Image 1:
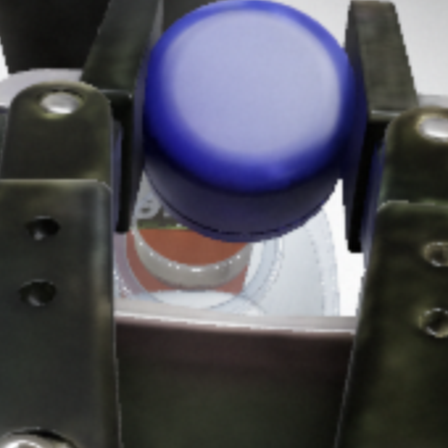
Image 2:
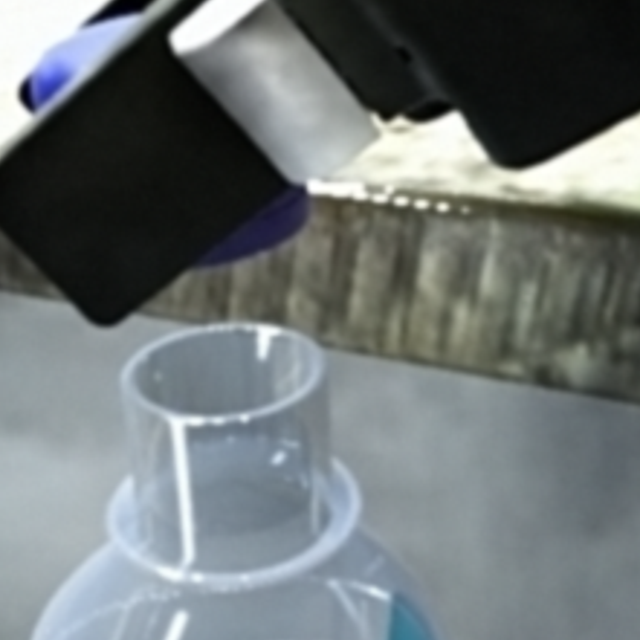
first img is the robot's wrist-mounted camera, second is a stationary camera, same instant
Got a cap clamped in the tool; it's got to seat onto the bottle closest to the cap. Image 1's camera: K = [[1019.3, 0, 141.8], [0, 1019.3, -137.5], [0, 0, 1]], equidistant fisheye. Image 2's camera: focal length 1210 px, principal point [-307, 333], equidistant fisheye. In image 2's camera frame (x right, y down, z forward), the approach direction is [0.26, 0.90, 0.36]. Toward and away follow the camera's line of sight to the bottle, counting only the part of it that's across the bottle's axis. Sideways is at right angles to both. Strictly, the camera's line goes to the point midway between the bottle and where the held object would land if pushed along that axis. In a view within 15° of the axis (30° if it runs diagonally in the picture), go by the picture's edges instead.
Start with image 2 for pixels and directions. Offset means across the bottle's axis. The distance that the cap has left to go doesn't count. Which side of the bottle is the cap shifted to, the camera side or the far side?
The far side, 6.4 mm.
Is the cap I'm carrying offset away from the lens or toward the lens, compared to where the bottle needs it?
It's offset away from the lens.
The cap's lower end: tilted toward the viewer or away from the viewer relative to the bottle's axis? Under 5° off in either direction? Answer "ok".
ok
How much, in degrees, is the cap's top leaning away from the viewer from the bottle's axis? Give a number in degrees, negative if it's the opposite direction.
-1
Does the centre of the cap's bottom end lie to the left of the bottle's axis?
Yes
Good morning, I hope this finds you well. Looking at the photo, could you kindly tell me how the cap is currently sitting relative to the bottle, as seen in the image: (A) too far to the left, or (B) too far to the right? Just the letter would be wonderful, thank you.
A
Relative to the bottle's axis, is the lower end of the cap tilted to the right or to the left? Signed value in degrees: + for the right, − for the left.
-1
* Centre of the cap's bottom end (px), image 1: [242, 148]
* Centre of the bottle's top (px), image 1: [197, 204]
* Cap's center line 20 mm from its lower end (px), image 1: [248, 90]
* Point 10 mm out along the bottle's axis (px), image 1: [198, 182]
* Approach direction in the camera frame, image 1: [0.02, 0.65, 0.76]
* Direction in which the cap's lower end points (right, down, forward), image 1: [0.05, 0.63, 0.77]
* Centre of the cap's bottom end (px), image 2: [182, 217]
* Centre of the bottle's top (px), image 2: [224, 370]
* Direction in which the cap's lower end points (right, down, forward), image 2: [0.26, 0.89, 0.38]
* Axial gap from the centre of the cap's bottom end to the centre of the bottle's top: 17.2 mm
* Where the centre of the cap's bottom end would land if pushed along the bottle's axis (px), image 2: [197, 348]
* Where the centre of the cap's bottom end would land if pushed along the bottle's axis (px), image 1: [236, 189]
